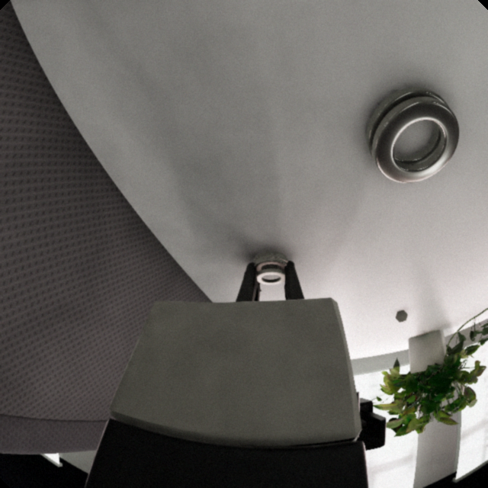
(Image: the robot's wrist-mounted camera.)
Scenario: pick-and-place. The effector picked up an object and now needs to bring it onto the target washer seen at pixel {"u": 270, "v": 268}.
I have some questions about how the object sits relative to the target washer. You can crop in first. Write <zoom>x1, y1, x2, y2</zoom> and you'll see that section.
<zoom>220, 230, 320, 330</zoom>
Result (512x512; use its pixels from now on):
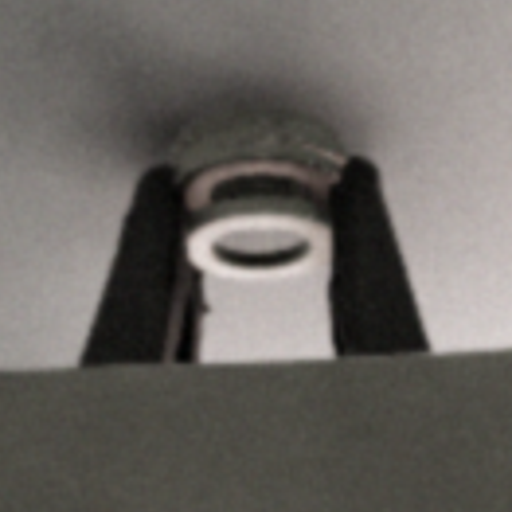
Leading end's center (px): (259, 233)
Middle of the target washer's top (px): (258, 197)
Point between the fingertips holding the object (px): (259, 185)
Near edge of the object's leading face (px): (258, 195)
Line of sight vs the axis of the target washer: 64.4°
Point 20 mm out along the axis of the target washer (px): (262, 366)
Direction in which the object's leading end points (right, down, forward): [0.04, -0.85, 0.53]
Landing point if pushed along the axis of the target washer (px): (258, 213)
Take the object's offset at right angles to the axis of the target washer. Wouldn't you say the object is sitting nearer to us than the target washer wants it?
No
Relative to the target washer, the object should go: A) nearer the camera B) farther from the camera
A
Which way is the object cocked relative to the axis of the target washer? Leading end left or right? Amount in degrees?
0.4° right
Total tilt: 0.7°
